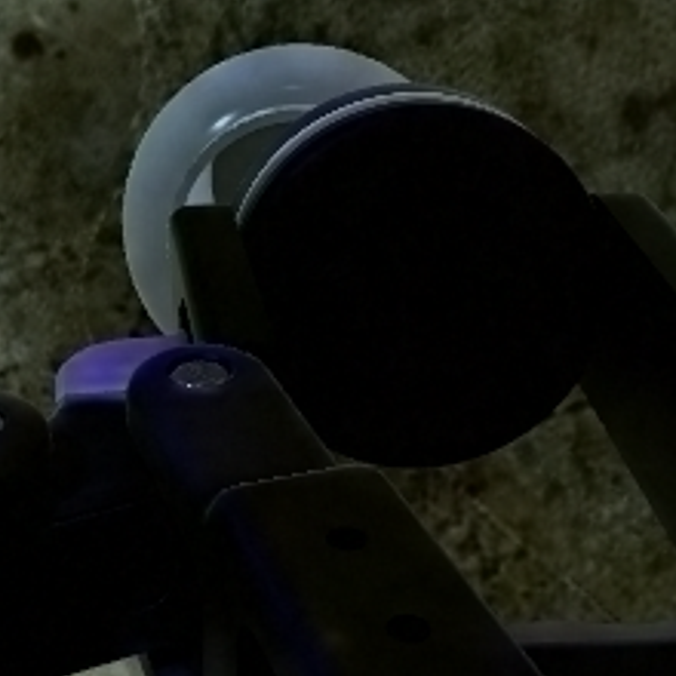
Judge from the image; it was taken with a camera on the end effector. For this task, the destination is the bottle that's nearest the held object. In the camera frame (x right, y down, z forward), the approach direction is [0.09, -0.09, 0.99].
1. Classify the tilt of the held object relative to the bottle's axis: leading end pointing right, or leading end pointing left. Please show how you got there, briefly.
Leading end at [397, 257]
10 mm back along its center line: [416, 284]
If it were straight, that would be at [405, 270]
The difference has a component of 11.4 px right
At about 9.54 px/mm, that's 11.4 / 9.54 = 1.2 mm
Its tail end leans asin(1.2 / 10) = 7° that way, so its leading end points left
Final answer: Left
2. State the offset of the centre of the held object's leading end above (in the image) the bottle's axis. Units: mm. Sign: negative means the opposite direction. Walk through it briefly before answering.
Leading end at [397, 257], bottle at [300, 242]
Gap along the axis ≈ 21.1 mm
Pushed straight on, it lands at [384, 235]
Its miss has a component of 8.1 px up in the image
Scale that way ≈ 7.83 px/mm
Offset = 8.1 / 7.83 = 1.0 mm
Final answer: 1.0
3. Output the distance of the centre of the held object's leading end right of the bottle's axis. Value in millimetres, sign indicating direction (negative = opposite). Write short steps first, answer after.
Leading end at [397, 257], bottle at [300, 242]
Gap along the axis ≈ 21.1 mm
Pushed straight on, it lands at [384, 235]
Its miss has a component of 84.0 px right
Scale that way ≈ 7.94 px/mm
Offset = 84.0 / 7.94 = 10.6 mm
Final answer: 10.6
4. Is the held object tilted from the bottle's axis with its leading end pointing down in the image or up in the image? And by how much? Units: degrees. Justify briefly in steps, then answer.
Leading end at [397, 257]
10 mm back along its center line: [416, 284]
If it were straight, that would be at [405, 270]
The difference has a component of 13.8 px down in the image
At about 9.34 px/mm, that's 13.8 / 9.34 = 1.5 mm
Its tail end leans asin(1.5 / 10) = 9° that way, so its leading end points up in the image
Final answer: 9° up
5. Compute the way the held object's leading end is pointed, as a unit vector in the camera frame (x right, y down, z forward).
[-0.03, -0.23, 0.97]
